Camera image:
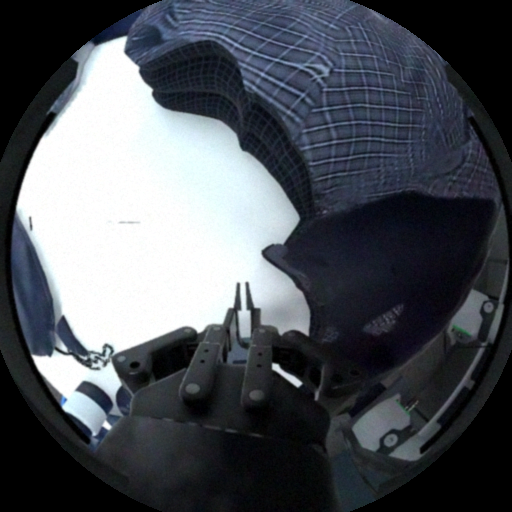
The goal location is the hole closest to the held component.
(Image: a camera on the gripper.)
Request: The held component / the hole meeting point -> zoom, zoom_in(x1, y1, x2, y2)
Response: zoom_in(200, 280, 320, 400)
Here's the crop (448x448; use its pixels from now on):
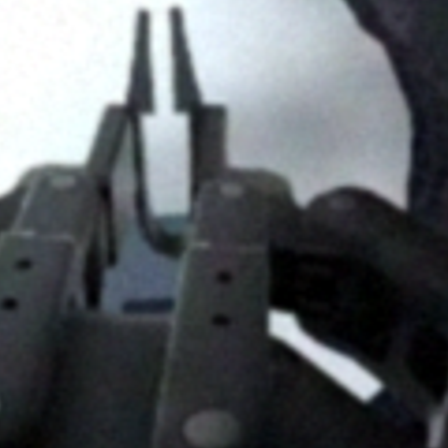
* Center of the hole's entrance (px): [160, 312]
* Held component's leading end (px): [173, 250]
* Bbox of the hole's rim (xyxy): [120, 295, 201, 328]
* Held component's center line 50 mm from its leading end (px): [164, 111]
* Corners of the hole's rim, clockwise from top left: [120, 300], [196, 295], [201, 323], [122, 328]
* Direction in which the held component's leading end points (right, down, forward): [0.01, 0.92, 0.39]
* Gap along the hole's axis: 25.3 mm
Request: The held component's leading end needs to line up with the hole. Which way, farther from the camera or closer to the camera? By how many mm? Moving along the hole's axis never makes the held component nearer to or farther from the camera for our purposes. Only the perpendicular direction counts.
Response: Farther, 3.3 mm
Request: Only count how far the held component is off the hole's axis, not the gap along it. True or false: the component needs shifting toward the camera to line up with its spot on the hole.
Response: False
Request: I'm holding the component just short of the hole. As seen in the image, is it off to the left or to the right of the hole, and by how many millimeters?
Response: To the right, 4.6 mm
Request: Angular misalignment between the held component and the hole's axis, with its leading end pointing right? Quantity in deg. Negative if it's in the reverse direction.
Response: 1
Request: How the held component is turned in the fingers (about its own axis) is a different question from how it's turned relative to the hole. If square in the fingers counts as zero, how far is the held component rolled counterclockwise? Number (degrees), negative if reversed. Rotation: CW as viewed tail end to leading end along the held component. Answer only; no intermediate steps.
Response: -1
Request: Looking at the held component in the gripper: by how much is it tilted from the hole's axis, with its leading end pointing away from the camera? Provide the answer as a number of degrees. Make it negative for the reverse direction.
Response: 15
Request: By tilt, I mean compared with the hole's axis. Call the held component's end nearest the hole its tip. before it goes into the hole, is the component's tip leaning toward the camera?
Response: no
